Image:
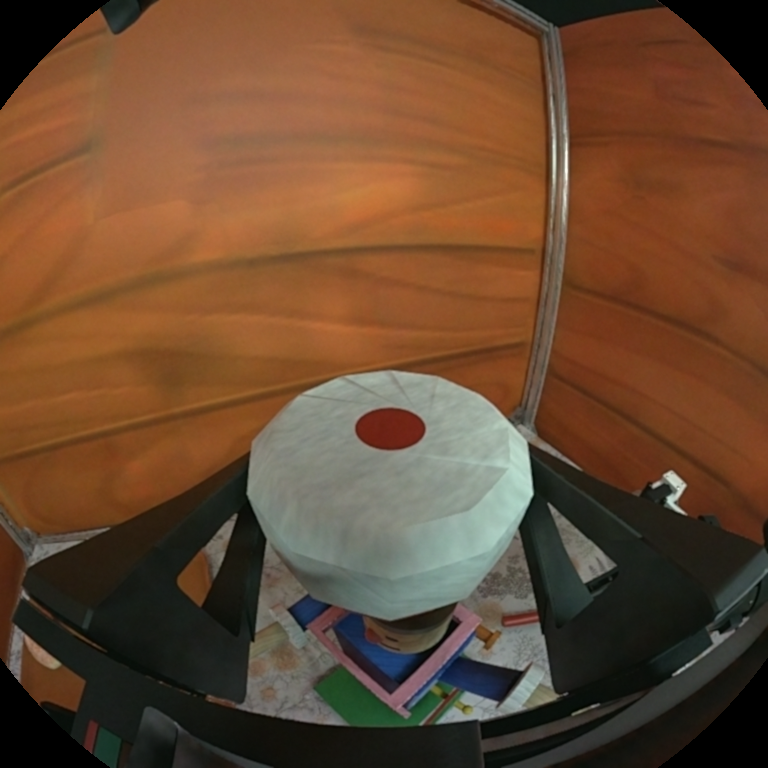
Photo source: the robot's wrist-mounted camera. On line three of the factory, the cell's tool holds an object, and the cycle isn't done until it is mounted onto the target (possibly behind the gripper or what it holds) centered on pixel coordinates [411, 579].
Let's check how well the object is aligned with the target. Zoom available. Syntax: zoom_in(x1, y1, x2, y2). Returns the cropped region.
zoom_in(220, 350, 540, 670)
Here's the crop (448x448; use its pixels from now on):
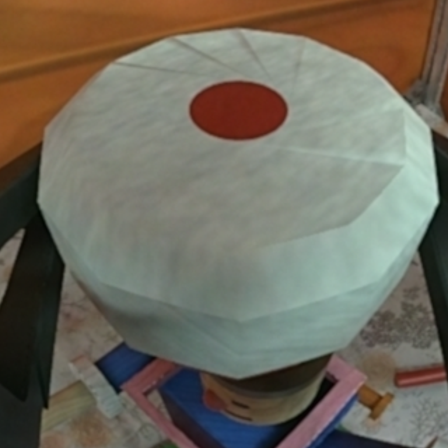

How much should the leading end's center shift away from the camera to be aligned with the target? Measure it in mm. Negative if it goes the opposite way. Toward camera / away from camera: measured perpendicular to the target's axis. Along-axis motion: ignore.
1.1

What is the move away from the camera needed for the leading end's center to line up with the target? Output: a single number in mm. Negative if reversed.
1.1

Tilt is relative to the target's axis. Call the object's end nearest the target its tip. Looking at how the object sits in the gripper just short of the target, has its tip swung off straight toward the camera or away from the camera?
Its tip has swung 2° away from the camera.

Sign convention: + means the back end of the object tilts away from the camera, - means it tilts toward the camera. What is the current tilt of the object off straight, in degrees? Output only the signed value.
-2

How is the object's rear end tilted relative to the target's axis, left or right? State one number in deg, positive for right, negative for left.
0

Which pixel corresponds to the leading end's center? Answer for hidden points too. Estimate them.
(236, 282)

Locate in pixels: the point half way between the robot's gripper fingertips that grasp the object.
(236, 158)

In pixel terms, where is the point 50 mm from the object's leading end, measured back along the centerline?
(238, 149)

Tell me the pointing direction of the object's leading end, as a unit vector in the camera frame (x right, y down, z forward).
[0.00, 0.87, 0.49]

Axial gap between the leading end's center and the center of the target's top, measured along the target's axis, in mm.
24.4 mm

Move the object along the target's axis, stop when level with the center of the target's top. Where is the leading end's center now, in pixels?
(236, 322)

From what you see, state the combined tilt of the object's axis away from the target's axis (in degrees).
2°
